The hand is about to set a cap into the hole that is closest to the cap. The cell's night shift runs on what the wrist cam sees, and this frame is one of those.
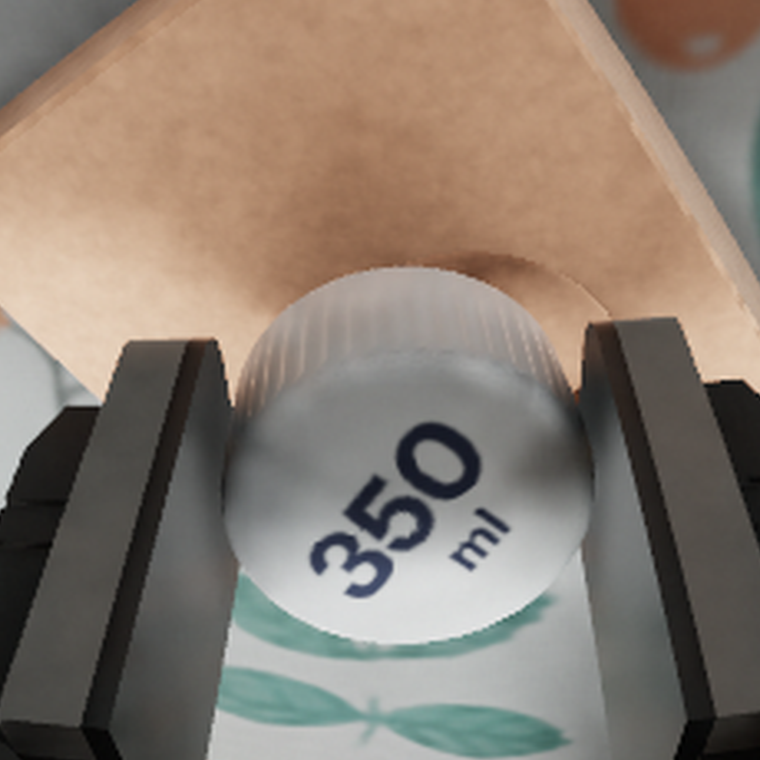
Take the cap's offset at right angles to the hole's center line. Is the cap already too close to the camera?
Yes
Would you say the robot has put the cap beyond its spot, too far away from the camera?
No
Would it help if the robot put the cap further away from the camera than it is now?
Yes
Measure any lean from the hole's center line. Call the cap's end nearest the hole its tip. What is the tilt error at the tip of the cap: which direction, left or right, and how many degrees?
Left, 7°
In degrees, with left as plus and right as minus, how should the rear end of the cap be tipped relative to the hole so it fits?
+7°
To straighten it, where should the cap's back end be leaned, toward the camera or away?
It should be leaned away from the camera.
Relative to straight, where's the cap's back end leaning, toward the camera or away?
It's leaning toward the camera.
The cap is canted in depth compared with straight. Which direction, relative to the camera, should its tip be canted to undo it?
Toward the camera
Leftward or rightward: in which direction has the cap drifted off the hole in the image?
Leftward
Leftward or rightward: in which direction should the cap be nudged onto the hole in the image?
Rightward
